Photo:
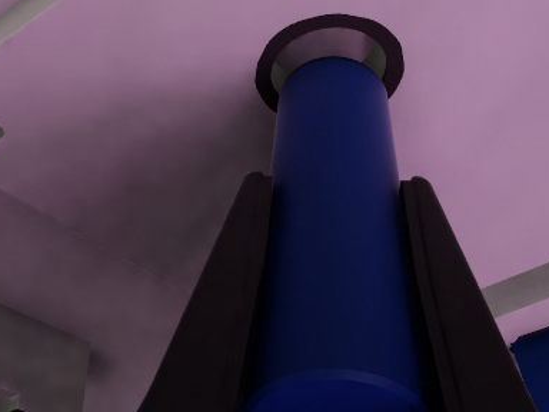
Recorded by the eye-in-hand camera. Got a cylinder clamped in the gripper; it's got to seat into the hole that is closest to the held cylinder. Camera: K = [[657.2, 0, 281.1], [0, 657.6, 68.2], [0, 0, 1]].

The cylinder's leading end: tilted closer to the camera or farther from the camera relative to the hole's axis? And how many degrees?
14 deg farther

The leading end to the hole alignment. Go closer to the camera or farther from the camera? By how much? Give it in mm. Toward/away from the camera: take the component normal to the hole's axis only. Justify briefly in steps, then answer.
Leading end at [332, 102], hole at [329, 73]
Gap along the axis ≈ 4.1 mm
Pushed straight in, it lands at [329, 82]
Its miss has a component of 9.2 px farther from the camera
Scale that way ≈ 4.86 px/mm
Offset = 9.2 / 4.86 = 1.9 mm
Final answer: 1.9 mm closer

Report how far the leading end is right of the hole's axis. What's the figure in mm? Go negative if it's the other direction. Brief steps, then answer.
Leading end at [332, 102], hole at [329, 73]
Gap along the axis ≈ 4.1 mm
Pushed straight in, it lands at [329, 82]
Its miss has a component of 1.9 px left
Scale that way ≈ 6.81 px/mm
Offset = 1.9 / 6.81 = 0.3 mm
Final answer: -0.3

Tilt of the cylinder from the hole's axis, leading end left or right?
Right

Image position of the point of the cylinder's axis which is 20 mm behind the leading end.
[333, 194]

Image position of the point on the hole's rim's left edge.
[271, 84]

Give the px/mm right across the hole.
6.9

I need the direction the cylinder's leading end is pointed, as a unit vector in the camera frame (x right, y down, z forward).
[0.06, -0.50, 0.87]

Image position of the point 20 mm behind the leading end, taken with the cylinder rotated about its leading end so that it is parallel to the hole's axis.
[356, 219]

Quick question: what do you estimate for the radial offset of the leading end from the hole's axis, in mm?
1.9
